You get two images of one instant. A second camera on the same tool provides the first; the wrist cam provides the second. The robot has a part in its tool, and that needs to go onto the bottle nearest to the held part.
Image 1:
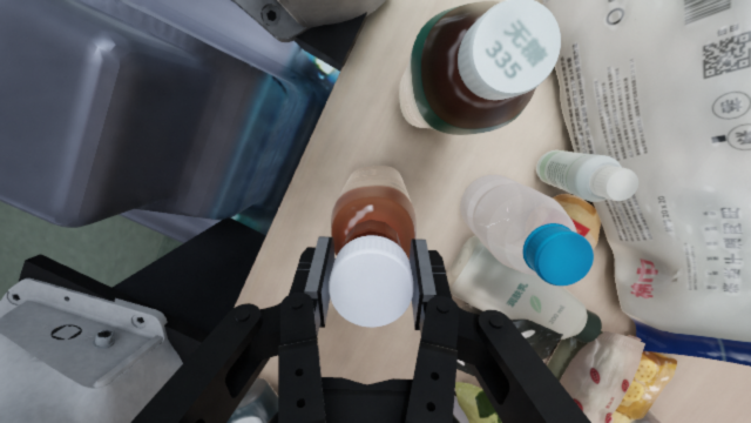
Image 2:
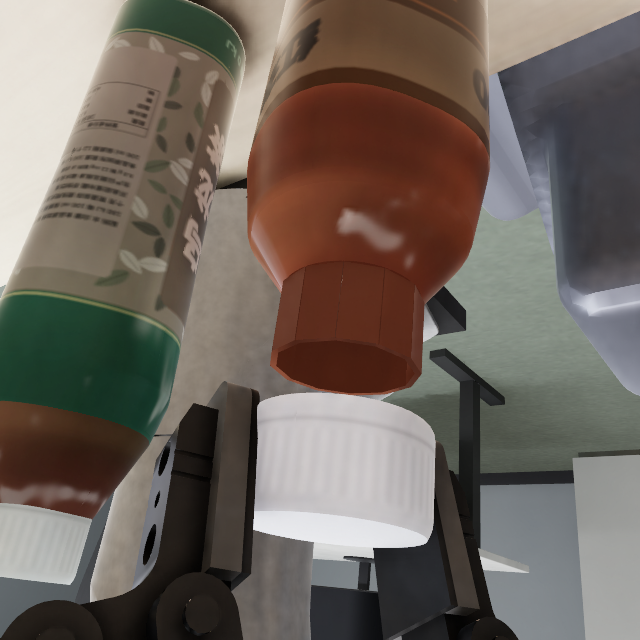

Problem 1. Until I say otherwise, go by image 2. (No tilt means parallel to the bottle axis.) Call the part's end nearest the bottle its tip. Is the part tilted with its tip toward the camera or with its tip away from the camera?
It's tilted 2° with its tip away from the camera.
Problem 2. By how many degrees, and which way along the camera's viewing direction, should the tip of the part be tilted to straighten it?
2° toward the camera
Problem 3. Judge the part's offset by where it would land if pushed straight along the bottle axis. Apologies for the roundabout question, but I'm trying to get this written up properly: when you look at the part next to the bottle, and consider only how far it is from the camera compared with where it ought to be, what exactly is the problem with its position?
It's too close to the camera
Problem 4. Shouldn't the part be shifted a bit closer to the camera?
No
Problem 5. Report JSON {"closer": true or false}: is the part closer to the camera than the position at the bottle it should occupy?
{"closer": true}
